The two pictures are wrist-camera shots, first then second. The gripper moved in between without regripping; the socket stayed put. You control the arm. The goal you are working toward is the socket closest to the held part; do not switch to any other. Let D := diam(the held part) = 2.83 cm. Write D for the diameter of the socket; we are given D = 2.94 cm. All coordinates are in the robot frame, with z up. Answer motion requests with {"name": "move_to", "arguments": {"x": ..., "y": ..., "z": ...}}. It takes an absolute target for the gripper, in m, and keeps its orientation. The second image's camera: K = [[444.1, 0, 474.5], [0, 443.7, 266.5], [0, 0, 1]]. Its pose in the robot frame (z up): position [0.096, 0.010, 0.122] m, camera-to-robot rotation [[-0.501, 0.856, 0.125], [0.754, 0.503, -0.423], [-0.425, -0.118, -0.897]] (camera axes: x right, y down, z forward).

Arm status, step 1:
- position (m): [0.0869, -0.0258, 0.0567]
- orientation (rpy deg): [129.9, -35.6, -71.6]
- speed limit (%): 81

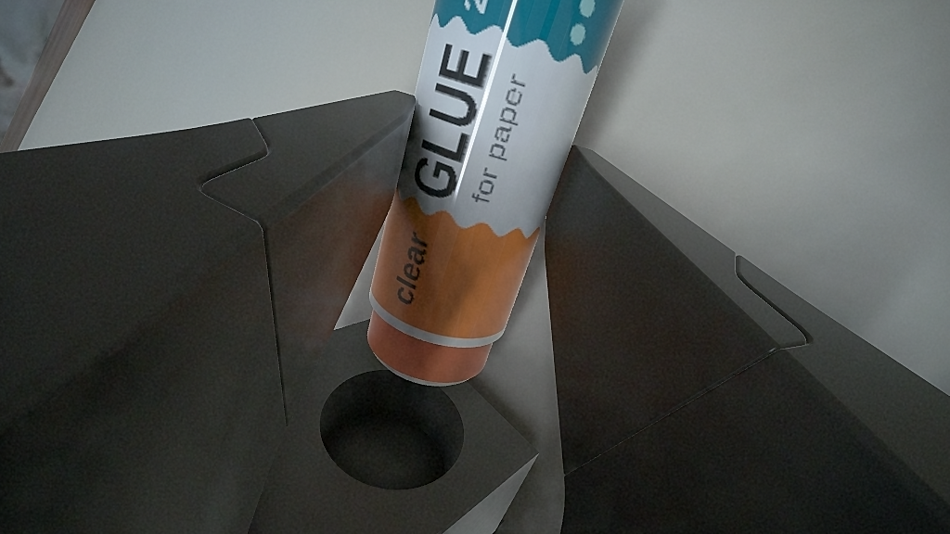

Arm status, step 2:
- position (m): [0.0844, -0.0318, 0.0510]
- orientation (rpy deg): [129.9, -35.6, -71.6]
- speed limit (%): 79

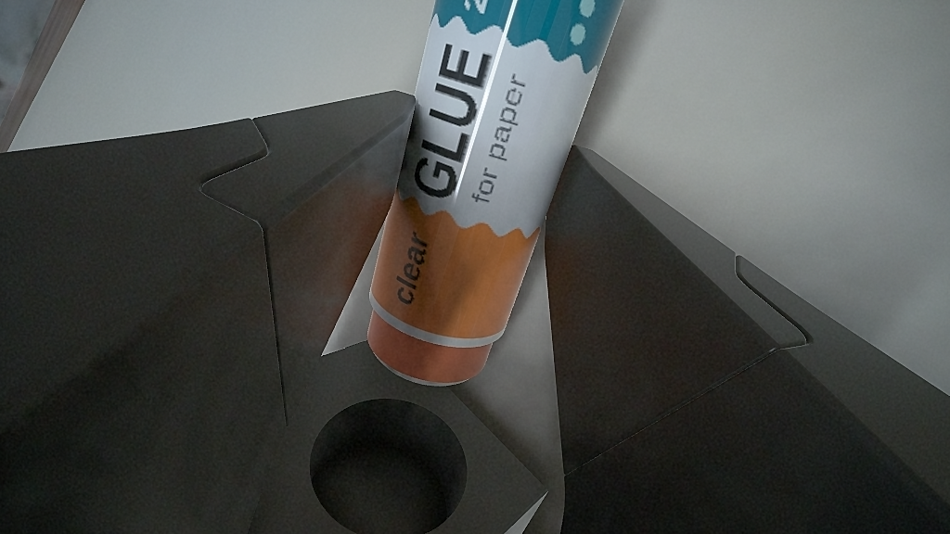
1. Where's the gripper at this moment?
[0.0844, -0.0318, 0.0510]
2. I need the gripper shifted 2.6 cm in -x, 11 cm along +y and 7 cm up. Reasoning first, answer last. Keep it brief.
Now at [0.0844, -0.0318, 0.0510]
Move by [-0.0260, 0.1100, 0.0700]
x: 0.0844 - 0.0260 = 0.0584
y: -0.0318 + 0.1100 = 0.0782
z: 0.0510 + 0.0700 = 0.1210
Final answer: {"name": "move_to", "arguments": {"x": 0.0584, "y": 0.0782, "z": 0.1210}}
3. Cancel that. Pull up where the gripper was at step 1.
[0.0869, -0.0258, 0.0567]
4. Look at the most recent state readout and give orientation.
[129.9, -35.6, -71.6]
